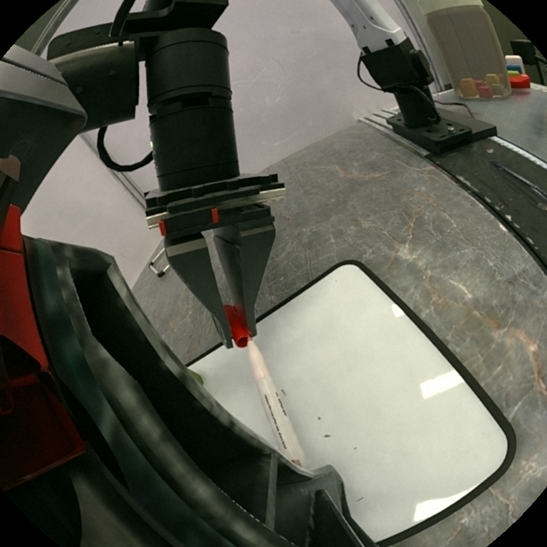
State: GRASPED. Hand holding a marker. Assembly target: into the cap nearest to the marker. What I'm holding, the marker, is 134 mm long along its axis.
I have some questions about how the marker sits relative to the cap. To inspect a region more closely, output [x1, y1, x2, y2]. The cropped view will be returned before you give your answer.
[200, 300, 300, 400]
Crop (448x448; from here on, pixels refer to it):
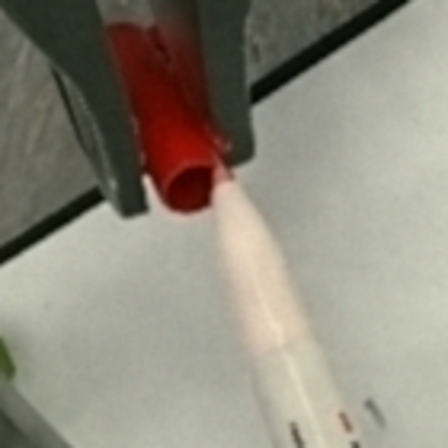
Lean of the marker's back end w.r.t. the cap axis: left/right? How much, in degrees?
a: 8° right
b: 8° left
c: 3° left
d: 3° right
b
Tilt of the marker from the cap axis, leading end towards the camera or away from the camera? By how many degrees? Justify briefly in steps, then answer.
If it were straight, the marker would be seen about 44° from end-on
It's seen about 50° from end-on
Its back end leans 50 - 44 = 6° away from the camera, so its leading end points towards the camera
Answer: 6° towards
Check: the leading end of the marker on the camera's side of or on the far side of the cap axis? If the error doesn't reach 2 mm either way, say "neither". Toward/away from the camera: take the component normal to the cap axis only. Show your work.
Leading end at [219, 168], cap at [194, 188]
Gap along the axis ≈ 5.3 mm
Pushed straight in, it lands at [207, 145]
Its miss has a component of 32.4 px towards the camera
Scale that way ≈ 4.97 px/mm
Offset = 32.4 / 4.97 = 6.5 mm
Answer: camera's side
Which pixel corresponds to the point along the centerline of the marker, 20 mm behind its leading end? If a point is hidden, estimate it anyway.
[258, 282]
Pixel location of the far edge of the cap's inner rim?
[204, 207]
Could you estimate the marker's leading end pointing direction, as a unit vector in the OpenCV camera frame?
[-0.31, -0.54, 0.78]
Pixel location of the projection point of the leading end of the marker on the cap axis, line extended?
[206, 212]
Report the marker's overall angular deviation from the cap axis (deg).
10
